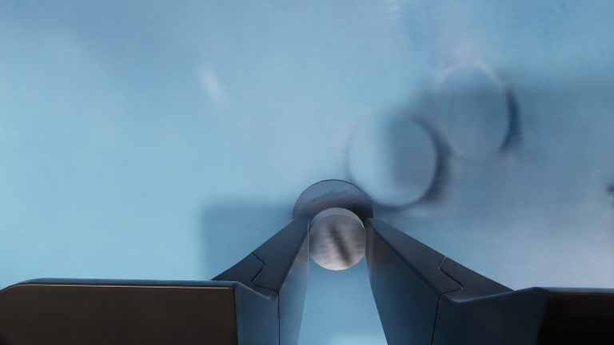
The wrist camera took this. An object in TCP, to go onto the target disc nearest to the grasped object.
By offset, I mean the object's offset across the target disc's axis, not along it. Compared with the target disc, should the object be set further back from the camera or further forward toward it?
Further forward

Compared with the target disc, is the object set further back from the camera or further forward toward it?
Further back

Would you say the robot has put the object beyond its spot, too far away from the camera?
Yes
